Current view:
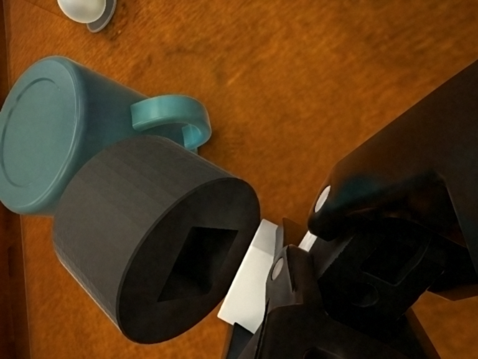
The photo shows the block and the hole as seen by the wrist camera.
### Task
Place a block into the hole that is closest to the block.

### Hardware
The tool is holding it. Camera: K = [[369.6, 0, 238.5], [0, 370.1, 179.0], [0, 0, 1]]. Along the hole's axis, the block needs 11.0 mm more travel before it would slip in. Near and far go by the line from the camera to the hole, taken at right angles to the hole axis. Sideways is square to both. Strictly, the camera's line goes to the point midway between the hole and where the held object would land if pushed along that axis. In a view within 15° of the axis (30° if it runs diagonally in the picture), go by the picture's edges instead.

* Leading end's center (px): (241, 263)
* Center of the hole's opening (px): (200, 263)
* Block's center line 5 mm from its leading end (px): (256, 271)
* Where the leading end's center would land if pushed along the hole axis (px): (216, 245)
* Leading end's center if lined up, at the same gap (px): (225, 283)
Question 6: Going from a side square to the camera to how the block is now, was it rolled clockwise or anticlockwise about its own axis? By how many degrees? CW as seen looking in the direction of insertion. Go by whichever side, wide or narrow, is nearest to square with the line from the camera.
Anticlockwise, 27°
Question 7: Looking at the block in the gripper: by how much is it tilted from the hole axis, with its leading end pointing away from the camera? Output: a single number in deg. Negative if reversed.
-26
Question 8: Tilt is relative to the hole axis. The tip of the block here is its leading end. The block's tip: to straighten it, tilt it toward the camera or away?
Away, by 26°.
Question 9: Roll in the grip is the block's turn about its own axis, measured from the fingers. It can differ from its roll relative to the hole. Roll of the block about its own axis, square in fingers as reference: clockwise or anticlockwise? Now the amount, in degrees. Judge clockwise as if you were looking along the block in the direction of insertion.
Anticlockwise, 3°
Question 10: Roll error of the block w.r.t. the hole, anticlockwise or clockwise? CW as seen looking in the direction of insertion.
Anticlockwise
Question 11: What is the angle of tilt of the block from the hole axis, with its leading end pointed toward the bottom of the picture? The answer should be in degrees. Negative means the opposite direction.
10
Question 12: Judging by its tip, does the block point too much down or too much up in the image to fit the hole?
down
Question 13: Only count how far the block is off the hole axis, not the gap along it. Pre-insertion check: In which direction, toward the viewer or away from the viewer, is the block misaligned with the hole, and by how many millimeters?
Away from the viewer, 1.0 mm
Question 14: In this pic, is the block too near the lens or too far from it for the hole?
Too far
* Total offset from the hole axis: 7.4 mm
